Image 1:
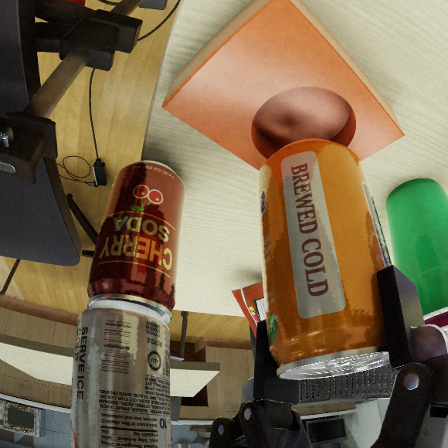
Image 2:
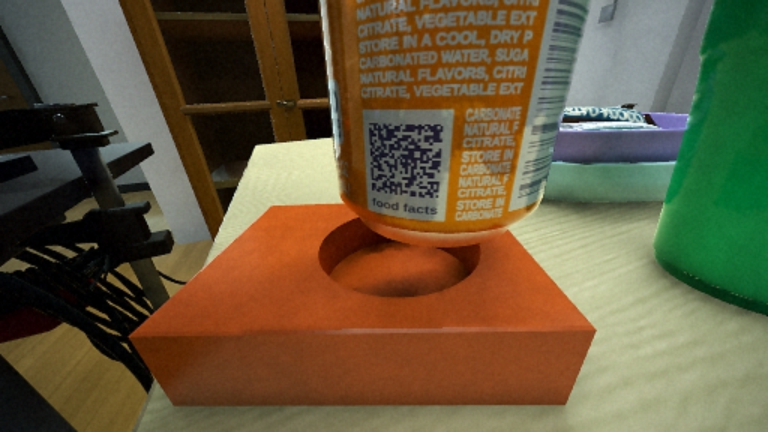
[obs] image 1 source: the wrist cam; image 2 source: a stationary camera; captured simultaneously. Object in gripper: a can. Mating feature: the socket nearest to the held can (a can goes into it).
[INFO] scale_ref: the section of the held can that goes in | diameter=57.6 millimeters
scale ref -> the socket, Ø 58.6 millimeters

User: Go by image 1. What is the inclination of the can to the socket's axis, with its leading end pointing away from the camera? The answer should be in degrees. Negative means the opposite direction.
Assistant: -1
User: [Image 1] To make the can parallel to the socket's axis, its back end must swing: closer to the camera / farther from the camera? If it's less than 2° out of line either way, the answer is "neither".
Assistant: neither
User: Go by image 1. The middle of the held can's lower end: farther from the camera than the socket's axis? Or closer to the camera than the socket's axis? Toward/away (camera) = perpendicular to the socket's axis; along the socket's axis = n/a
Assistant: Farther
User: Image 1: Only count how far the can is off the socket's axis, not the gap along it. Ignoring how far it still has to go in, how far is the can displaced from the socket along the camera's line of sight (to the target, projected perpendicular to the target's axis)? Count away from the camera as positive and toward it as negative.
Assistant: +13.6 mm
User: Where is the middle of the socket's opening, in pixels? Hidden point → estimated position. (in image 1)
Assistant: (304, 131)
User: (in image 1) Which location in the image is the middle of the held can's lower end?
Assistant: (308, 168)
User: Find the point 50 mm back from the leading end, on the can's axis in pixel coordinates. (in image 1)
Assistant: (322, 248)
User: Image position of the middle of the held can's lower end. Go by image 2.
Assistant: (431, 209)
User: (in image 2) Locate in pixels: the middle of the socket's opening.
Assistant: (397, 242)
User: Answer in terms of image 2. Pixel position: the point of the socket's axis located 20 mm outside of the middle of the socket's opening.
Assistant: (396, 192)
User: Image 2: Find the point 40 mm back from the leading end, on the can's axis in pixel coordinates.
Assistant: (440, 64)
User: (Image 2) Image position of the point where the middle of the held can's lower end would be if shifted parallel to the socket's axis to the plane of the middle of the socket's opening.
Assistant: (430, 253)
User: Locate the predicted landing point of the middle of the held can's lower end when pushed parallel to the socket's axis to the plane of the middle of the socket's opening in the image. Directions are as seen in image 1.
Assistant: (305, 148)
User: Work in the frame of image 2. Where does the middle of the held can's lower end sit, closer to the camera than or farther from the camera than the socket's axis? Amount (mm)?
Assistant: Closer, 7.1 mm
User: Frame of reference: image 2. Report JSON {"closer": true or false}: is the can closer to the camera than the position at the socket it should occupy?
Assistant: {"closer": true}
